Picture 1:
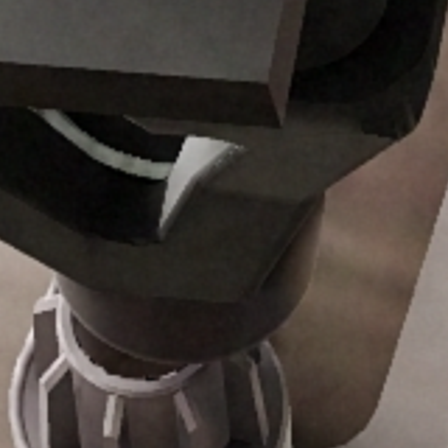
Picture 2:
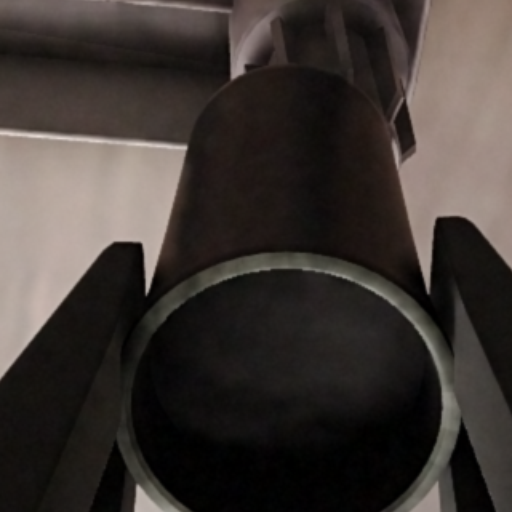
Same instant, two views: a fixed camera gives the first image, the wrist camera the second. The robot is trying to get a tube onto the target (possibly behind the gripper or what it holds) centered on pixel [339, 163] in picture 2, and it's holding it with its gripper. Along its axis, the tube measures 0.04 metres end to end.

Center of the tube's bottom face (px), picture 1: x=183, y=251
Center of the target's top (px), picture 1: x=142, y=315
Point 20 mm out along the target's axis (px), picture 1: x=136, y=224
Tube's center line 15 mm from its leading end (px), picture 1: x=184, y=169
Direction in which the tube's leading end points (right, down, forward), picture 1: [-0.05, 0.40, 0.92]
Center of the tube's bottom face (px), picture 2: x=290, y=151
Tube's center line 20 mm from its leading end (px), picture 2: x=288, y=258
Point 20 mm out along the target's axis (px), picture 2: x=362, y=270
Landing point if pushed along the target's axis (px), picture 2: x=289, y=144
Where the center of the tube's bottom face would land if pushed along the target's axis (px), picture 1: x=183, y=257
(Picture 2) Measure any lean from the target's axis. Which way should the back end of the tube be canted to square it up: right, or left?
It should be canted right.
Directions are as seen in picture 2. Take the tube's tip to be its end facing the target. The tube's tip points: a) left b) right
b
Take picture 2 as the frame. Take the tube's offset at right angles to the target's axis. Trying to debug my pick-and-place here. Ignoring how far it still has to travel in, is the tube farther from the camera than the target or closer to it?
Closer
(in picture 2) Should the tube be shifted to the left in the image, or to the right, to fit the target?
It should be shifted to the right.
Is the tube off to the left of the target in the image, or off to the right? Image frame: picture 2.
It's off to the left.
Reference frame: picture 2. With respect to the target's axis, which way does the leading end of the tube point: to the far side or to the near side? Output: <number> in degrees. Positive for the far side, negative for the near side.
1
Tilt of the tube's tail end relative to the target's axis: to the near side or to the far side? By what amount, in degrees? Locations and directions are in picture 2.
1 degree to the near side
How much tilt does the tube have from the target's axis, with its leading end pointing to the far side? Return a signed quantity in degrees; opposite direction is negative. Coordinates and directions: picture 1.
-4
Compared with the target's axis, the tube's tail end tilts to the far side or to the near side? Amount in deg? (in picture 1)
4 degrees to the far side
